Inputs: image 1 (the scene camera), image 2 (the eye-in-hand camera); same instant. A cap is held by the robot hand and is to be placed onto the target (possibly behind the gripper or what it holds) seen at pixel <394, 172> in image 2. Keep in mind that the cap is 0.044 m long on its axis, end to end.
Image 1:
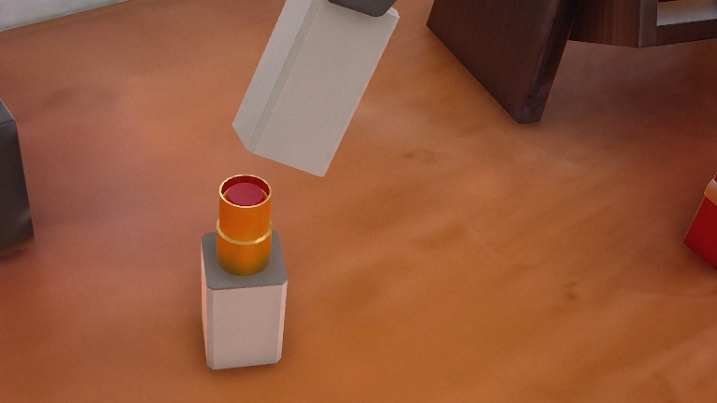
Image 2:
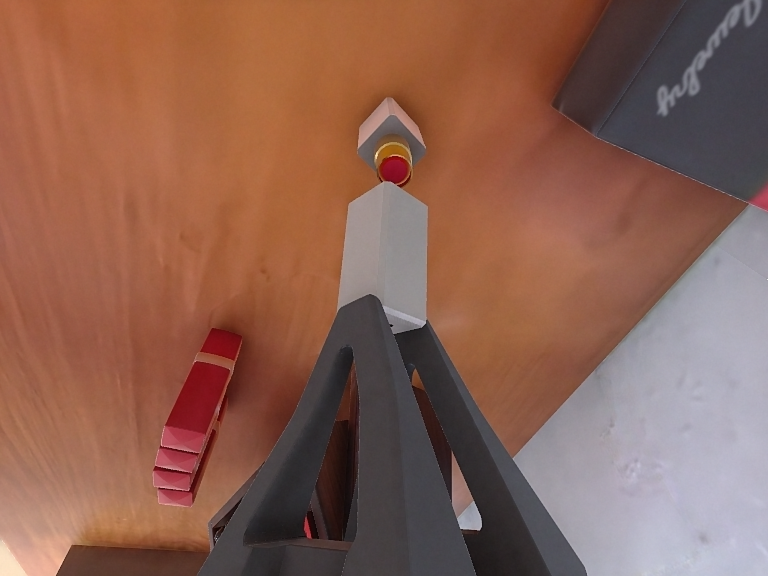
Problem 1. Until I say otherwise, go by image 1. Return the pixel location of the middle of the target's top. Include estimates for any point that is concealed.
(245, 190)
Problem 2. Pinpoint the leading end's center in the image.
(277, 150)
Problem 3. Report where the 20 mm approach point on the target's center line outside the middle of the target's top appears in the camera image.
(247, 126)
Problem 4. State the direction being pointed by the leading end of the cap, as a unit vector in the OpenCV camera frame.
[-0.43, 0.87, 0.24]
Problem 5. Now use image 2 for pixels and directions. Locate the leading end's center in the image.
(388, 206)
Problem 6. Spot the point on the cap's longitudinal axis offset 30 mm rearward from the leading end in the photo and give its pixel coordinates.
(383, 284)
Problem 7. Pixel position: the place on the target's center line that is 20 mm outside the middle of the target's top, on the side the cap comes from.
(397, 195)
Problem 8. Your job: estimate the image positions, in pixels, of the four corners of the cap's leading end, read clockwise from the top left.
(345, 205), (387, 179), (430, 208), (388, 229)
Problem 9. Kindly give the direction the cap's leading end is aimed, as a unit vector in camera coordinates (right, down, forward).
[0.06, -0.92, 0.39]
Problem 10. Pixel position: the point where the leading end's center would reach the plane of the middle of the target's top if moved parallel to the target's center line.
(387, 196)
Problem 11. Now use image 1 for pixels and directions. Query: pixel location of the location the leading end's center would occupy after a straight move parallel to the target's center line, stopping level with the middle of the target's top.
(275, 177)
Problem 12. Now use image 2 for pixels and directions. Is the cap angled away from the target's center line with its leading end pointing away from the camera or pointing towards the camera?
Towards
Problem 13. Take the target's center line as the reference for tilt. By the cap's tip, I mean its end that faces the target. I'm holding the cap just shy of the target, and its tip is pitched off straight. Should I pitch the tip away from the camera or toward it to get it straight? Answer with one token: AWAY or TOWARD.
AWAY
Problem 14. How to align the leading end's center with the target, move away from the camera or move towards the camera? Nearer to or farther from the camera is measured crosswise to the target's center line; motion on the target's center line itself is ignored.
Towards
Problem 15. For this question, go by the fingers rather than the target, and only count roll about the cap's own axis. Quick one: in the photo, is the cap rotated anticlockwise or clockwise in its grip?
It's rotated anticlockwise in its grip.
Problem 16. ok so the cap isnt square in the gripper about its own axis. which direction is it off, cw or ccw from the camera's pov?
ccw
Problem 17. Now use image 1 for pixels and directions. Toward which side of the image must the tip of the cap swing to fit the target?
Right
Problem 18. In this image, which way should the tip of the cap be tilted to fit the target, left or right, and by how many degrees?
Right, 21 degrees
